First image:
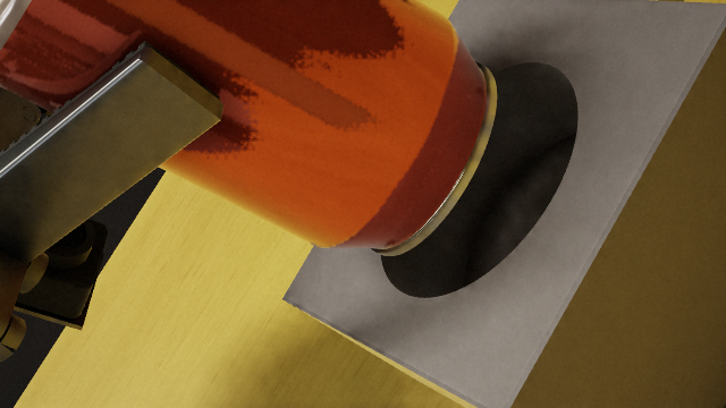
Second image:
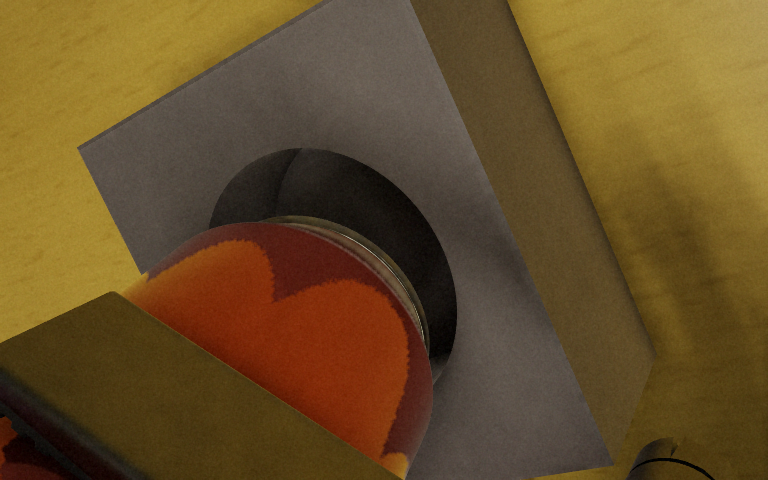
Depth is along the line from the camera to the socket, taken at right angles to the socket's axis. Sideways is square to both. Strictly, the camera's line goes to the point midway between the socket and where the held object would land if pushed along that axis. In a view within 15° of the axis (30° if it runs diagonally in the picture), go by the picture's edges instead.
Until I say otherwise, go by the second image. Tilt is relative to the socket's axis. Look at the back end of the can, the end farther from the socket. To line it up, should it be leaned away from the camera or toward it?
Away
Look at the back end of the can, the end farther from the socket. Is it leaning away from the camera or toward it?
Toward it
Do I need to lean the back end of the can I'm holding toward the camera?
No.
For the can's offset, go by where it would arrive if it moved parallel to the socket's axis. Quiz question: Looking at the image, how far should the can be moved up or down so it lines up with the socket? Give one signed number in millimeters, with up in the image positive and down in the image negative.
+5.4 mm
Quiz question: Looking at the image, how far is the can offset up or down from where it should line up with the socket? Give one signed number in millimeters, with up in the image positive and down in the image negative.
-5.4 mm
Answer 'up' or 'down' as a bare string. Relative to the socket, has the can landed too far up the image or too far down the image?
down
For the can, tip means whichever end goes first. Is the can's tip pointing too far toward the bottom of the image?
No
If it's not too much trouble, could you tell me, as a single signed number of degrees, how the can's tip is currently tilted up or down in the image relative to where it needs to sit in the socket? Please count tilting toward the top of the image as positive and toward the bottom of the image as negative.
+8°
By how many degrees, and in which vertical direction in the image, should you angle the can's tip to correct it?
8° down
